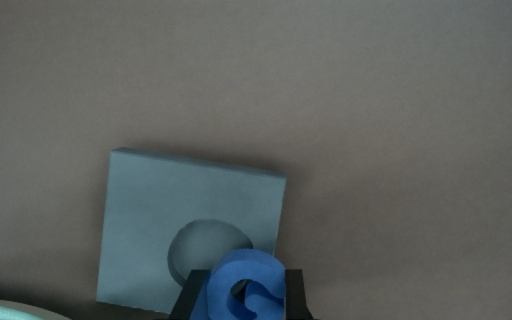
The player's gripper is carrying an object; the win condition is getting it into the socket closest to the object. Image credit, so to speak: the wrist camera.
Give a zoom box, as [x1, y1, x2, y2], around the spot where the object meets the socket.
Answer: [110, 50, 380, 320]
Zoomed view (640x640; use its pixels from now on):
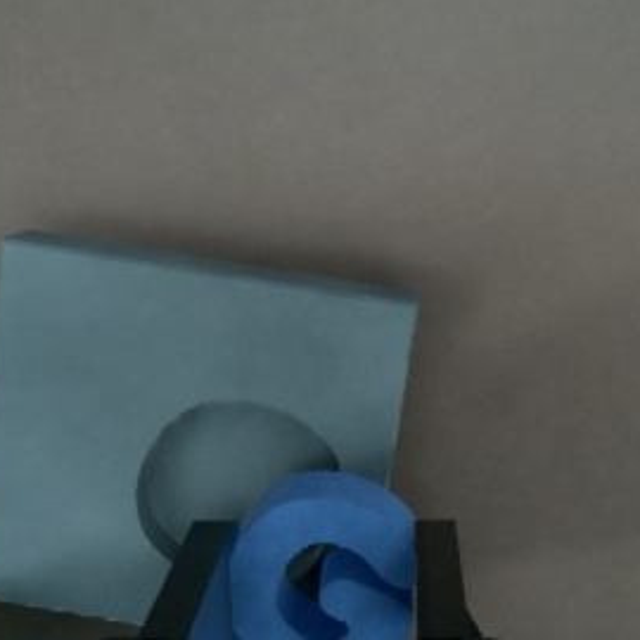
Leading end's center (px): (328, 553)
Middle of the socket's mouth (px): (238, 493)
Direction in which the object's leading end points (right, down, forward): [0.05, -0.17, 0.98]
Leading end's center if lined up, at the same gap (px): (235, 498)
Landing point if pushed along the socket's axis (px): (329, 547)

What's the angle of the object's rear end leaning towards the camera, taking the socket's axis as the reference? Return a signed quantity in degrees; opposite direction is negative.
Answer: -1

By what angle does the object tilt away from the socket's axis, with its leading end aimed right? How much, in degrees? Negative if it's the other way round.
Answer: -1

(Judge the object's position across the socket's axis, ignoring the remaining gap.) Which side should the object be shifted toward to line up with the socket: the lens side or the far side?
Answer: the lens side

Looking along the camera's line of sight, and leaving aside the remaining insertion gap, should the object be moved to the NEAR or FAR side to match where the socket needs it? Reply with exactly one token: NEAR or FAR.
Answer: NEAR

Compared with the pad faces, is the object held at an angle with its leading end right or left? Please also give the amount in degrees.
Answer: 0°
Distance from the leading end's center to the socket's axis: 18 mm
